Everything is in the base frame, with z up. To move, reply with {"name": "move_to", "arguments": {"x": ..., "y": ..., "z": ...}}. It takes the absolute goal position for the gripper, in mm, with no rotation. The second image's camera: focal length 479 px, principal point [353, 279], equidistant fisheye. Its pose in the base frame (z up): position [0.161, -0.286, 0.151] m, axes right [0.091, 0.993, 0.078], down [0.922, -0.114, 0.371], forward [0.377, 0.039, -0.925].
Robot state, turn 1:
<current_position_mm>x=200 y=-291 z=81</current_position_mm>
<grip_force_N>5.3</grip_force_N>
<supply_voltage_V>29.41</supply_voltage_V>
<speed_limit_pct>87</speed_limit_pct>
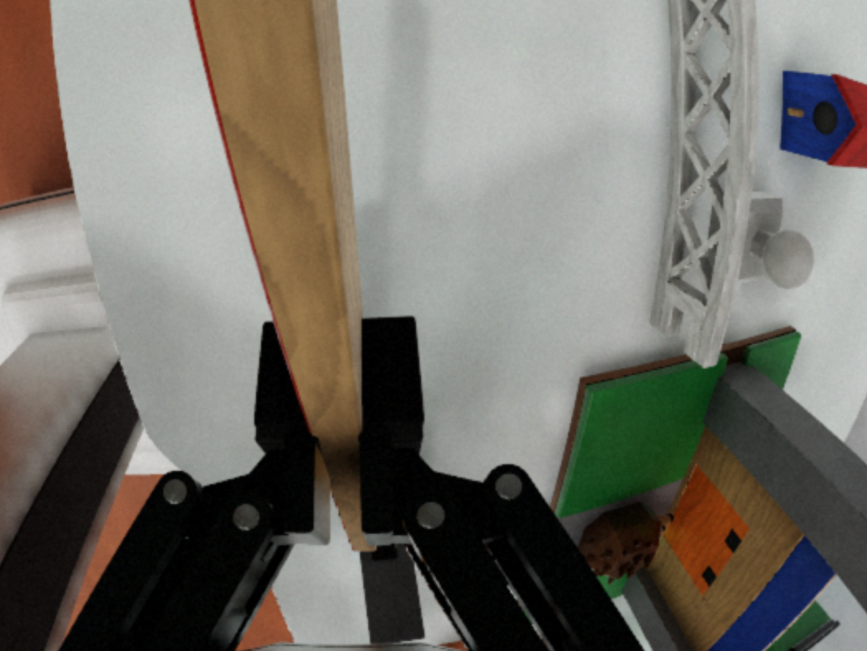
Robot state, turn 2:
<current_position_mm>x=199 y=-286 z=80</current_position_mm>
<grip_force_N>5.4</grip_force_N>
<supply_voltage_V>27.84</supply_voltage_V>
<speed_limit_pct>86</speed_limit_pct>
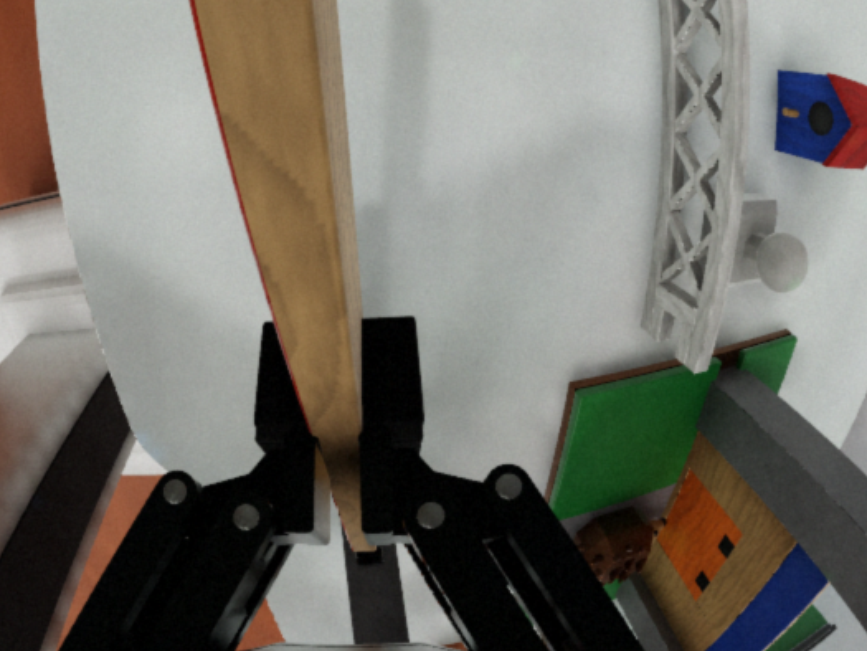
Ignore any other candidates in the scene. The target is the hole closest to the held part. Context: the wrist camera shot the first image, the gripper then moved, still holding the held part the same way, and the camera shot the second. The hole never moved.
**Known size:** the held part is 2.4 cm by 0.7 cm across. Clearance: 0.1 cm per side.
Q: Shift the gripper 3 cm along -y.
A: {"name": "move_to", "arguments": {"x": 199, "y": -316, "z": 80}}

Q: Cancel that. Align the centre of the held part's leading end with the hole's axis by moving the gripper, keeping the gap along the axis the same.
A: {"name": "move_to", "arguments": {"x": 199, "y": -286, "z": 80}}

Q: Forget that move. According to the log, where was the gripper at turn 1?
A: x=200 y=-291 z=81
